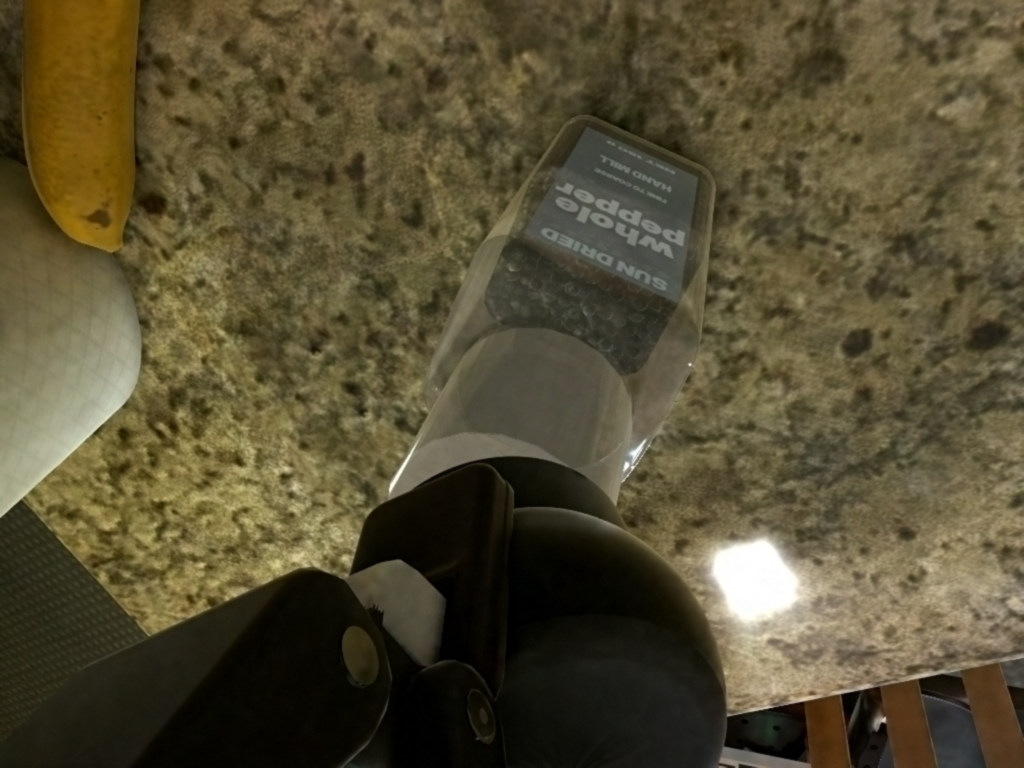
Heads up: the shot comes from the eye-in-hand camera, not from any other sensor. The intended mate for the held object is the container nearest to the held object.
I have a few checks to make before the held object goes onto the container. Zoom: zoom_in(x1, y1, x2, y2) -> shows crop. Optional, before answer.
zoom_in(110, 168, 710, 768)
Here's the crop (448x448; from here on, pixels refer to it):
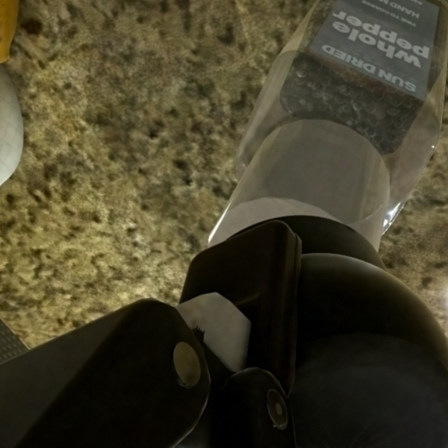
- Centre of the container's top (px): (287,268)
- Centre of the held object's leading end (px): (288,307)
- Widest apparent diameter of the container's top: 171 px
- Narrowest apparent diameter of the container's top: 128 px
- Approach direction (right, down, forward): [0.23, -0.50, 0.84]
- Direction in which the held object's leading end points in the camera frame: [-0.22, -0.39, 0.89]
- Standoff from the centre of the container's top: 14.0 mm
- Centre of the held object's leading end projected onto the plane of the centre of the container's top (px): (302,268)
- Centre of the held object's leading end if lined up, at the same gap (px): (272,307)

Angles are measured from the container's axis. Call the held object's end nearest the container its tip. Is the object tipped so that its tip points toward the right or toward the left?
Its tip points toward the left.

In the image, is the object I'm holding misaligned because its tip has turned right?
No

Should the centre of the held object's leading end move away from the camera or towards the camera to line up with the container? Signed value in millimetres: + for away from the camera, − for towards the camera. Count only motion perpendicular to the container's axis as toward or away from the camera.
1.8

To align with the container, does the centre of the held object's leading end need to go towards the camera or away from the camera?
Away

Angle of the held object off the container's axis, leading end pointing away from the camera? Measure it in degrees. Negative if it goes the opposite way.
15

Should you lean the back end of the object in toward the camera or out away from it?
away
